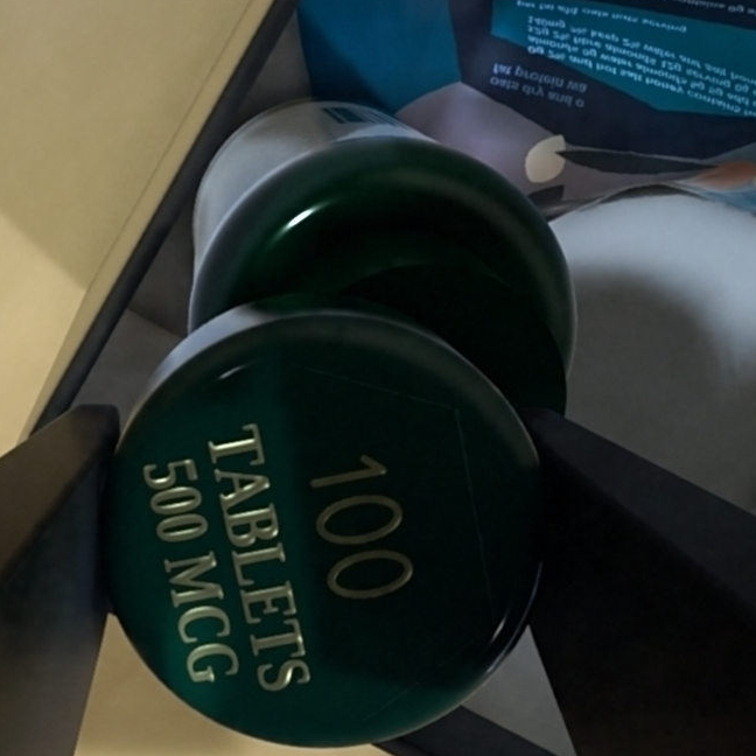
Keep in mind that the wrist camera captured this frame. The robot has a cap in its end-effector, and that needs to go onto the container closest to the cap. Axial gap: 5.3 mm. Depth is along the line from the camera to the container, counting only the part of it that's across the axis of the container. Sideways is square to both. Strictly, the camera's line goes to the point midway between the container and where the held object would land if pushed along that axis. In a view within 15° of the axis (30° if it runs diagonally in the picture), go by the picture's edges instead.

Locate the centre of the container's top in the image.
(421, 405)
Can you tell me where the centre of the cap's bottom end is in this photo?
(310, 480)
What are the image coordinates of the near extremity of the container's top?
(373, 272)
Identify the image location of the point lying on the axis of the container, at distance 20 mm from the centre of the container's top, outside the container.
(466, 484)
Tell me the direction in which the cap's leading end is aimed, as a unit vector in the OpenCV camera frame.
[0.01, -0.14, 0.99]
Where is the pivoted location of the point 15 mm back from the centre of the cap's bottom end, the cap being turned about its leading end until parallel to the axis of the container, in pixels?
(326, 550)
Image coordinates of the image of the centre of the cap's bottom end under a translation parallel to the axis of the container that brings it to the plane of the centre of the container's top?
(306, 459)
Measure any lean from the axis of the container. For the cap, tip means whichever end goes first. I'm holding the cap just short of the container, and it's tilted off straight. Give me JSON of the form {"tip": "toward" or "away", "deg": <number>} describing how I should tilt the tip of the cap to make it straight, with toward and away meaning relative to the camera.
{"tip": "toward", "deg": 6}
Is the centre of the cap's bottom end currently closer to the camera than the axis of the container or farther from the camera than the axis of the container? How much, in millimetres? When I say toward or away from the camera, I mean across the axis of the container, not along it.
Farther, 1 mm
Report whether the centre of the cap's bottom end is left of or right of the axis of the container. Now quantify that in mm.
Left, 14 mm
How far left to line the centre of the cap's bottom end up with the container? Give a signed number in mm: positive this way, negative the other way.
-14
